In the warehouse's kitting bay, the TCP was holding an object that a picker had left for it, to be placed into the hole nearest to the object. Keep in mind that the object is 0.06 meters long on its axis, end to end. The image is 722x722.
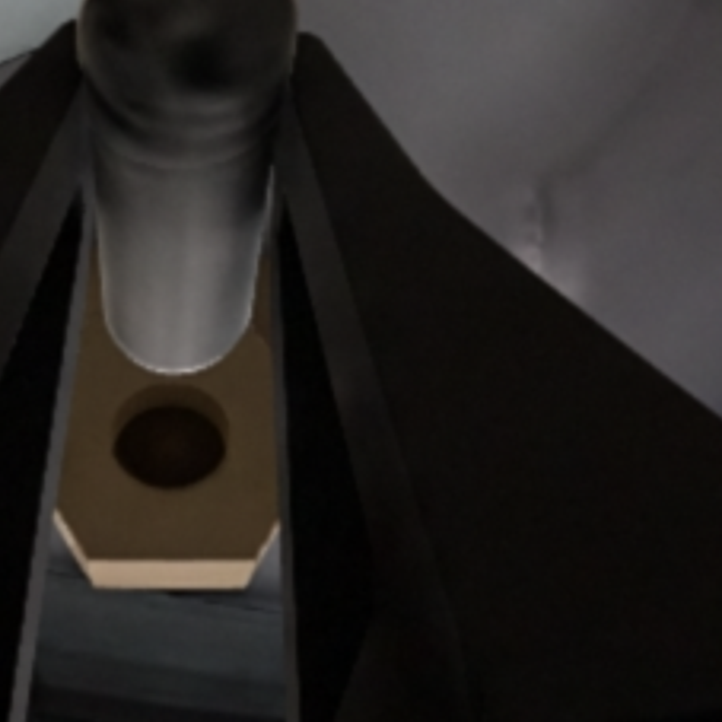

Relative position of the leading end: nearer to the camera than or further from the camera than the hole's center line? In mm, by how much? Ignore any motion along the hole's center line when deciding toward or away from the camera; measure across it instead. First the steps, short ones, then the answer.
Leading end at (174, 321), hole at (169, 434)
Gap along the axis ≈ 64.4 mm
Pushed straight in, it lands at (167, 461)
Its miss has a component of 27.4 px nearer to the camera
Scale that way ≈ 5.77 px/mm
Offset = 27.4 / 5.77 = 4.7 mm
Final answer: nearer, 4.7 mm
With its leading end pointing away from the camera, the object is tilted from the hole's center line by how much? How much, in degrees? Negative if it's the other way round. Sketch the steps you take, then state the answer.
If it were straight, the object would be seen about 21° from end-on
It's seen about 25° from end-on
Its rear end leans 25 - 21 = 4° further from the camera, so its leading end points nearer to the camera
Final answer: -4
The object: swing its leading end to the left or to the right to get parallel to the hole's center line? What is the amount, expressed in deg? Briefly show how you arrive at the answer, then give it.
Leading end at (174, 321)
50 mm back along its center line: (179, 68)
If it were straight, that would be at (187, 100)
The difference has a component of 9.5 px to the left
At about 12.32 px/mm, that's 9.5 / 12.32 = 0.8 mm
Its rear end leans asin(0.8 / 50) = 1° that way, so its leading end points to the right
Final answer: left, 1°
